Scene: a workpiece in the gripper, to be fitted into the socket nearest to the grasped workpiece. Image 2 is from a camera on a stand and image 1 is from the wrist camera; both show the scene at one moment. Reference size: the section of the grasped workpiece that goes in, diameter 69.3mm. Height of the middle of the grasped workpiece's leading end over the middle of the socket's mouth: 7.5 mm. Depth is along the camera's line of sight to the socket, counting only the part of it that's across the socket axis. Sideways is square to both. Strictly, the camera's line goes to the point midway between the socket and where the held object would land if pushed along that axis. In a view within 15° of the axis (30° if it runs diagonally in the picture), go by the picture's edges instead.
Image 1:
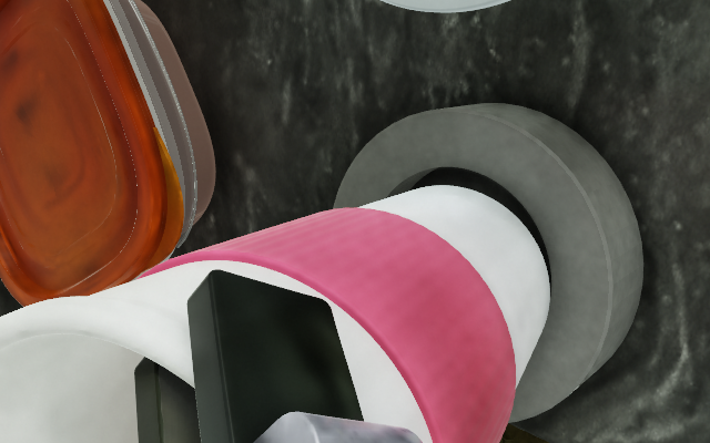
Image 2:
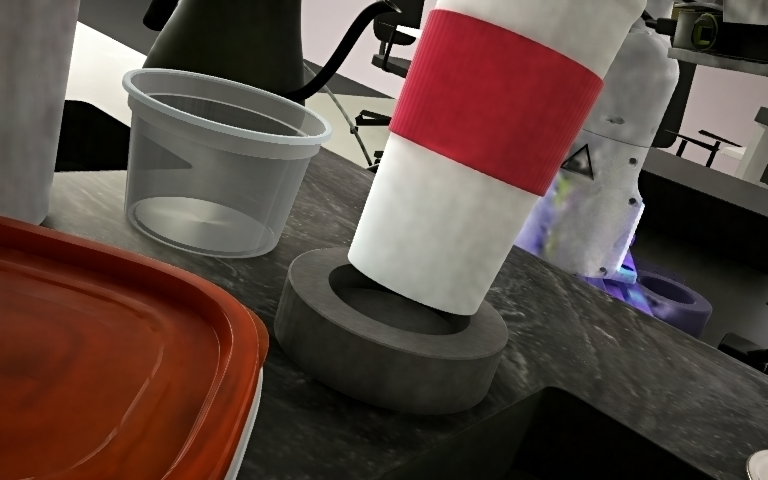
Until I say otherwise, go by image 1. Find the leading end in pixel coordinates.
(449, 283)
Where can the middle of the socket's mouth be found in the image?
(453, 270)
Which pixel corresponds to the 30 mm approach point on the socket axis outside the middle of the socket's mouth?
(404, 292)
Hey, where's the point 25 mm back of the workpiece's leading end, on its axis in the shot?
(421, 307)
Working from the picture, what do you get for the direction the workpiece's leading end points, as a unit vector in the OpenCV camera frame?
[0.44, -0.22, 0.87]
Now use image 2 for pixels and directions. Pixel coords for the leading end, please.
(411, 283)
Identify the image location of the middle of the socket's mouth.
(399, 296)
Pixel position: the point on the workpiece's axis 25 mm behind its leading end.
(432, 236)
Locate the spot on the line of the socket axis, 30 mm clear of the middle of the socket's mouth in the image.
(418, 240)
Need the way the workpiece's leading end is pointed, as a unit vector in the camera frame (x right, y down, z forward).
[-0.39, 0.91, 0.16]
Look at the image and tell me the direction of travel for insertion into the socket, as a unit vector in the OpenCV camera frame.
[-0.29, 0.90, 0.32]
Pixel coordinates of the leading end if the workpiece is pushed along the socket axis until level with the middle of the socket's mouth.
(406, 297)
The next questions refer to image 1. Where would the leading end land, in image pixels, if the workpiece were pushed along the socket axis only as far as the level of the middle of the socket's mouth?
(460, 278)
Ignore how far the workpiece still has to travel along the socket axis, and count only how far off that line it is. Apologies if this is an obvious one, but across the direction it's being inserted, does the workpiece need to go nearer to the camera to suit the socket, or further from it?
further
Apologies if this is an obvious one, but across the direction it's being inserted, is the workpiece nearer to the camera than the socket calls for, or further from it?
nearer
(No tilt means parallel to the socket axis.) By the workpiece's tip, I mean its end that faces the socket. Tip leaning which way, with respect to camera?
Away from the camera.
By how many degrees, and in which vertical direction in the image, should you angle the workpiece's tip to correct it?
7° down
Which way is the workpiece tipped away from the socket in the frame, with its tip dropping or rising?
rising
